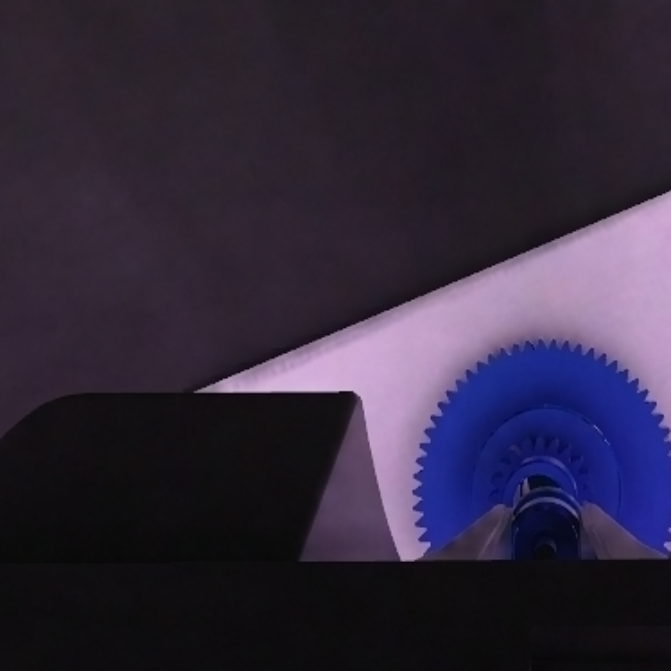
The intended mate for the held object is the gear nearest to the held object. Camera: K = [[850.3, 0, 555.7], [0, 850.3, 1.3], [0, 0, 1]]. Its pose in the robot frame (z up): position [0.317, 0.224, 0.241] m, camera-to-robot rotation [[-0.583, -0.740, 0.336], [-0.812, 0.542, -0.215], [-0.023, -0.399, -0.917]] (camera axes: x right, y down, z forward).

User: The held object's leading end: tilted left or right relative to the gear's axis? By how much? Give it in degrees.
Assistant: 1 deg left
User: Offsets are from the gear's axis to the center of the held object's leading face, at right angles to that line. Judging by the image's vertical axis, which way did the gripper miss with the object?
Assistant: Down
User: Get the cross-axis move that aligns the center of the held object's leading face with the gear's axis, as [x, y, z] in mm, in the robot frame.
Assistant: [3.3, 0.3, 0.0]
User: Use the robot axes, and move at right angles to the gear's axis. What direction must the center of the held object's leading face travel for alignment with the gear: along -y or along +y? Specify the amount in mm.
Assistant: 0 mm
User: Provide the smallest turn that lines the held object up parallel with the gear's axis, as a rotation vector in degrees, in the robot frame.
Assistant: [-1, 1, 0]
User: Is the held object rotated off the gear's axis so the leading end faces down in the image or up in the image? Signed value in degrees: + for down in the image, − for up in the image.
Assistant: 0
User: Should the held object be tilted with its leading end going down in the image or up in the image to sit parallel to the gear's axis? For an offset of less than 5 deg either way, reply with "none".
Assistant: none
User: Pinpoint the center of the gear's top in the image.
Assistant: (538, 503)
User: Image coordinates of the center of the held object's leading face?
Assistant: (547, 533)
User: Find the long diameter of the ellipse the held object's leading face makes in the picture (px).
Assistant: 95
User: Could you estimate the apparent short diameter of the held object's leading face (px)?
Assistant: 81
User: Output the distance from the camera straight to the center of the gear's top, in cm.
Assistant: 19.4 cm
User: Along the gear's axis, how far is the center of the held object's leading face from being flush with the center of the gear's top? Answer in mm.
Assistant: Can't tell exactly from nearly end-on: about 7 to 28 mm. A look from the side would settle it.
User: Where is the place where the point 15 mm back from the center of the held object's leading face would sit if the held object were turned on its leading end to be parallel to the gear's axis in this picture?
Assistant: (544, 549)
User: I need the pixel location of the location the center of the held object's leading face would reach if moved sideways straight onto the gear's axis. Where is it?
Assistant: (535, 516)
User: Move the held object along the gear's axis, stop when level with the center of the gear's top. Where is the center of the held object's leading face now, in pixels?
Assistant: (549, 518)
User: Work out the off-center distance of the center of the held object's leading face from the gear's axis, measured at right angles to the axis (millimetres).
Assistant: 3
